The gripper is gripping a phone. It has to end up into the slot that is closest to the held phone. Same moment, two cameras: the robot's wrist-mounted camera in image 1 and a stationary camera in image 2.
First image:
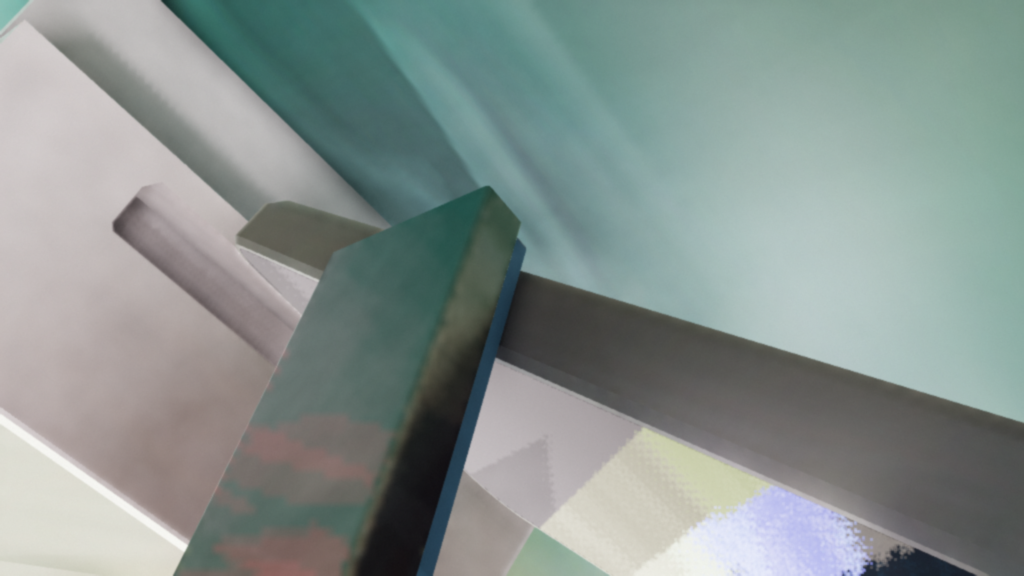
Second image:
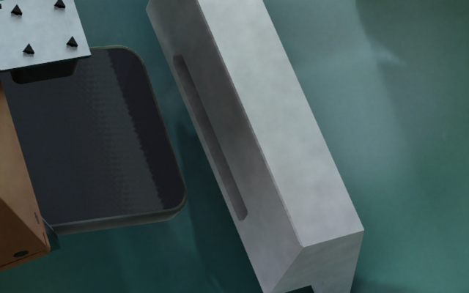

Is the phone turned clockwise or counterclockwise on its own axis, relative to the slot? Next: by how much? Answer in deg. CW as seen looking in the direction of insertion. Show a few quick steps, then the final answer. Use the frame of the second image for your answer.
Across its leading end, its midline runs from [138, 59] to [186, 202]
Matched to the slot, that would run from [137, 60] to [187, 201]
So it's rolled about 2° clockwise
Answer: Clockwise, 2°
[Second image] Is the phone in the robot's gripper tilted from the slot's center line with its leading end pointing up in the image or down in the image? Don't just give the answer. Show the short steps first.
Leading end at [161, 130]
50 mm back along its center line: [55, 141]
If it were straight, that would be at [51, 156]
The difference has a component of 14.1 px up in the image
At about 2.44 px/mm, that's 14.1 / 2.44 = 5.8 mm
Its rear end leans asin(5.8 / 50) = 7° that way, so its leading end points down in the image
Answer: Down
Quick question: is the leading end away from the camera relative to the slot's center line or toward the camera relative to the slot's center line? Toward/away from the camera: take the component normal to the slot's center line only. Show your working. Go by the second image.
The second image: leading end at [161, 130], slot at [209, 134]
The first image: leading end at [386, 359], slot at [297, 343]
Let g be the gap along the axis, d the offset away from the second image's camera, and s the offset downward in the second image
s ≈ -6.6 mm
In the second image it looks 18.9 mm out along the axis: 0.93 g + 0.38 d = 18.9
In the first image it looks 1.3 mm across the axis (down is positive): -0.57 d - 0.82 s = 1.3
Solving: g = 17.4 mm, d = 7.2 mm
Answer: Away
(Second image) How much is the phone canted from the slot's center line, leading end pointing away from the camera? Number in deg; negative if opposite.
8
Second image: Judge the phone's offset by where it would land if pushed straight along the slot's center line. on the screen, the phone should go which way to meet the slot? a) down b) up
a
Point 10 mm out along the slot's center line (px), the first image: [321, 346]
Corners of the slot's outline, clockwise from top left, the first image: [153, 174], [454, 440], [422, 489], [107, 226]
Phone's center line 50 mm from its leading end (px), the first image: [533, 436]
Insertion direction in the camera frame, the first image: [-0.59, 0.00, 0.81]
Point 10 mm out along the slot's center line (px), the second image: [187, 139]
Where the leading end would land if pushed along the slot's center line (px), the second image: [199, 120]
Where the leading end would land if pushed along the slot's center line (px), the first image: [342, 354]
